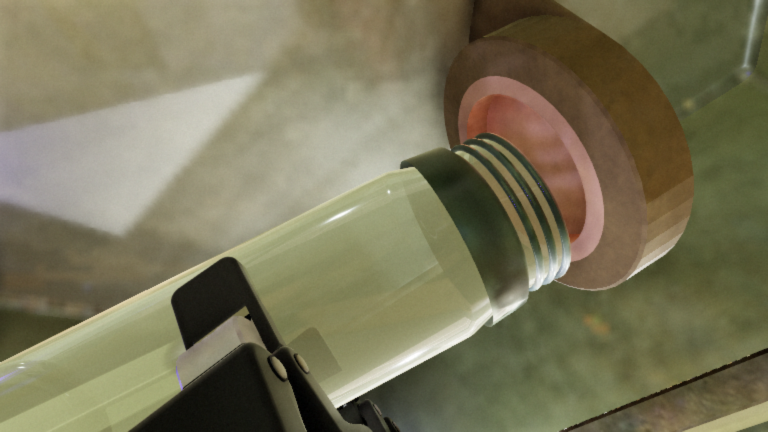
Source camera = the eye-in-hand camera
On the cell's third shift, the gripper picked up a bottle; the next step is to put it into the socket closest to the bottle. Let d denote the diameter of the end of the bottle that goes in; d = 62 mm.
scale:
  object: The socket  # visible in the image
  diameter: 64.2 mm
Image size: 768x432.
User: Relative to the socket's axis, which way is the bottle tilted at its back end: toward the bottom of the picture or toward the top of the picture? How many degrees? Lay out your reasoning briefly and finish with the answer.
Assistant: Leading end at (514, 205)
50 mm back along its center line: (400, 263)
If it were straight, that would be at (404, 268)
The difference has a component of 6.2 px toward the top of the picture
At about 2.7 px/mm, that's 6.2 / 2.7 = 2.3 mm
Its back end leans asin(2.3 / 50) = 3° that way, so its leading end points toward the bottom of the picture
Final answer: up, 3 degrees

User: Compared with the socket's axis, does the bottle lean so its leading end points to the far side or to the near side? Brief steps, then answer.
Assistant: If it were straight, the bottle would be seen about 63° from end-on
It's seen about 68° from end-on
Its back end leans 68 - 63 = 5° to the far side, so its leading end points to the near side
Final answer: near side

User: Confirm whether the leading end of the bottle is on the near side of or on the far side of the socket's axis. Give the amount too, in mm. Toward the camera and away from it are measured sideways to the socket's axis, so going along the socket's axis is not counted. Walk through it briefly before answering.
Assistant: Leading end at (514, 205), socket at (516, 174)
Gap along the axis ≈ 6.0 mm
Pushed straight in, it lands at (527, 198)
Its miss has a component of 3.8 px to the far side
Scale that way ≈ 1.34 px/mm
Offset = 3.8 / 1.34 = 2.8 mm
Final answer: far side, 2.8 mm

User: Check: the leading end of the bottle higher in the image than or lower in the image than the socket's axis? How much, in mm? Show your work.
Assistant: Leading end at (514, 205), socket at (516, 174)
Gap along the axis ≈ 6.0 mm
Pushed straight in, it lands at (527, 198)
Its miss has a component of 25.8 px toward the bottom of the picture
Scale that way ≈ 2.58 px/mm
Offset = 25.8 / 2.58 = 10.0 mm
Final answer: lower, 10.0 mm
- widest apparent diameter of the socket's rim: 170 px
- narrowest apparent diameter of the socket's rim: 92 px
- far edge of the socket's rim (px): (486, 194)
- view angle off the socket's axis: 60 degrees
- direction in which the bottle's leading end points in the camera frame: [0.89, -0.45, 0.07]
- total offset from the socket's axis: 10.4 mm
